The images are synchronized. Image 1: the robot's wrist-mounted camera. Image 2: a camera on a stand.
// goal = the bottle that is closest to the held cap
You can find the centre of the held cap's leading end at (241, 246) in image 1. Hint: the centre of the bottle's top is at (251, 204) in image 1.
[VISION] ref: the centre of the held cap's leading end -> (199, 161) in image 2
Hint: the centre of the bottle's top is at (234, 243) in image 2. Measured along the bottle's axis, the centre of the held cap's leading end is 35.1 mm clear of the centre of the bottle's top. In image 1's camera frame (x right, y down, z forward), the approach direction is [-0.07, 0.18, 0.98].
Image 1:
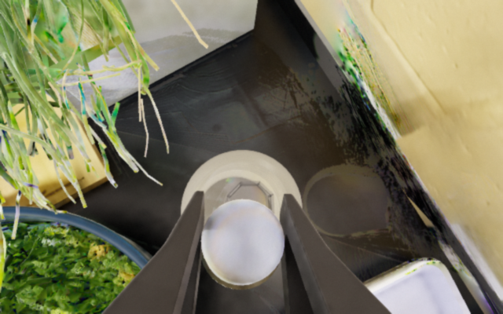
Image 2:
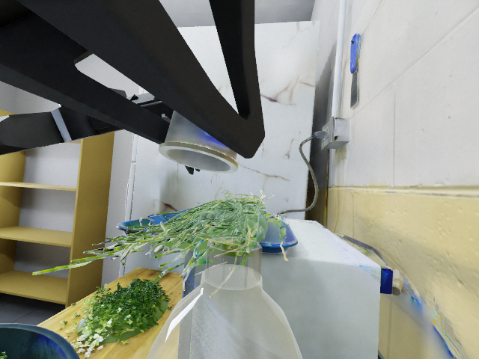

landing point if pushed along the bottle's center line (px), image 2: (192, 247)
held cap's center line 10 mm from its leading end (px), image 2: (204, 139)
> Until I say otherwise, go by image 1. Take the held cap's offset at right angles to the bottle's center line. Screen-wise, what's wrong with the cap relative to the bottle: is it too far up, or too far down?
It's too far down on the screen.
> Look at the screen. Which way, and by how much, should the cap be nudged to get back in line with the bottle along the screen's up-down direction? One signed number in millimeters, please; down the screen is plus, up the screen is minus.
-18.1 mm
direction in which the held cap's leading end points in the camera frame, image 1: [-0.07, 0.37, 0.92]
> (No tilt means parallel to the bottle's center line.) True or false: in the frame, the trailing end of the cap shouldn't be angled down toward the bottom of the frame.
False
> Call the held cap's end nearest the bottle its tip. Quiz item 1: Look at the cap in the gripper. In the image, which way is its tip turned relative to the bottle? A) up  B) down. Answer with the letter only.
B
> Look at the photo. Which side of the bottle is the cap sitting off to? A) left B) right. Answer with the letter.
A
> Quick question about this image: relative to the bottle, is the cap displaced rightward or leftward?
It's displaced leftward.
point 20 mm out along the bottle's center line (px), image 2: (237, 199)
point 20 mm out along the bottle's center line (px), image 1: (254, 202)
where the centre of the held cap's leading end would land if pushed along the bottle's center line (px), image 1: (237, 240)
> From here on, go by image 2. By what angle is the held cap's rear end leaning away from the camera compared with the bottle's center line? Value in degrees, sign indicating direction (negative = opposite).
8
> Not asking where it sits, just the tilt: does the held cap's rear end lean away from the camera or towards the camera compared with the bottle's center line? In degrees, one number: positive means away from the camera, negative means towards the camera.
8
